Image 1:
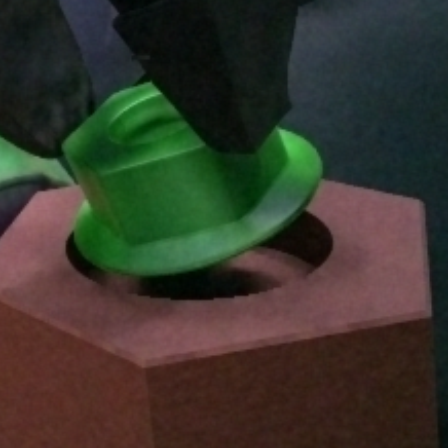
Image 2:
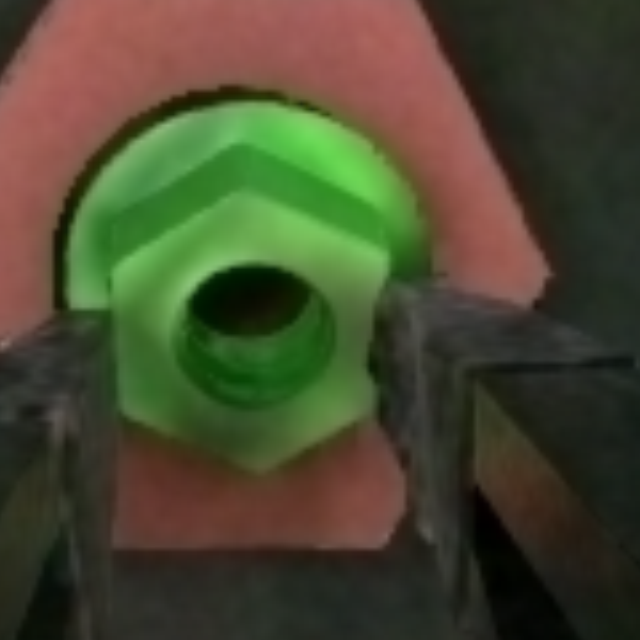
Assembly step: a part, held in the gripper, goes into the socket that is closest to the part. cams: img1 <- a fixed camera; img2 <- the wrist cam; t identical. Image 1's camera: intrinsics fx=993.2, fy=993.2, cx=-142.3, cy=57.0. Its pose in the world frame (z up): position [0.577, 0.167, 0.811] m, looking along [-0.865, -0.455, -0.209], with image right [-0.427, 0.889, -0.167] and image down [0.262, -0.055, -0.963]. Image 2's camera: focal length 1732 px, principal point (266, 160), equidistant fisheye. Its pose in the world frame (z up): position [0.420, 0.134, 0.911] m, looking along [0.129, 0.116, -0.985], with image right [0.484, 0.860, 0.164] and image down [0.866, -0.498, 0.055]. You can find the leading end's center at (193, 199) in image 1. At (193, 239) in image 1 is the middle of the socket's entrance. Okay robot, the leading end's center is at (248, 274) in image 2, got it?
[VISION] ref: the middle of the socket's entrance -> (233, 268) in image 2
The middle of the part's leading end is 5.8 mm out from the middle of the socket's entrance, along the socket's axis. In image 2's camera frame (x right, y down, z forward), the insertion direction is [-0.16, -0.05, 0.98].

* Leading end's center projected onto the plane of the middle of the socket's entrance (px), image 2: (238, 267)
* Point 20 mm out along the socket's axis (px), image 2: (269, 297)
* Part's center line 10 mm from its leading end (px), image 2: (251, 320)

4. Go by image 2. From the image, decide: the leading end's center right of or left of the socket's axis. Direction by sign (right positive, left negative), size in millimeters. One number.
0.5
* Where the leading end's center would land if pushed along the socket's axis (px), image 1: (197, 240)

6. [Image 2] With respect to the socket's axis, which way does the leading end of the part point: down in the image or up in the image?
Up

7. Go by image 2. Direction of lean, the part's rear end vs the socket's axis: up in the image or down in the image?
Down
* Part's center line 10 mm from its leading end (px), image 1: (164, 136)
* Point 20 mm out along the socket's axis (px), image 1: (178, 98)

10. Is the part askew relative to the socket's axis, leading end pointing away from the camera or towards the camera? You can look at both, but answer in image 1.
Away

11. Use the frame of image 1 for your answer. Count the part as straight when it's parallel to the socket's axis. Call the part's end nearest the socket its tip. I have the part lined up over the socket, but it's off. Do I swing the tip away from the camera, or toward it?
Toward the camera.

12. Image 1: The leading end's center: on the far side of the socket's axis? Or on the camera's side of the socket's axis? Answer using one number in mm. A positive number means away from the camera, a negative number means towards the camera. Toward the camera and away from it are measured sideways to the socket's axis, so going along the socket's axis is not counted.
-0.2

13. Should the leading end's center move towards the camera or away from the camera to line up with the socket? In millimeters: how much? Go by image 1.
Away, 0.2 mm
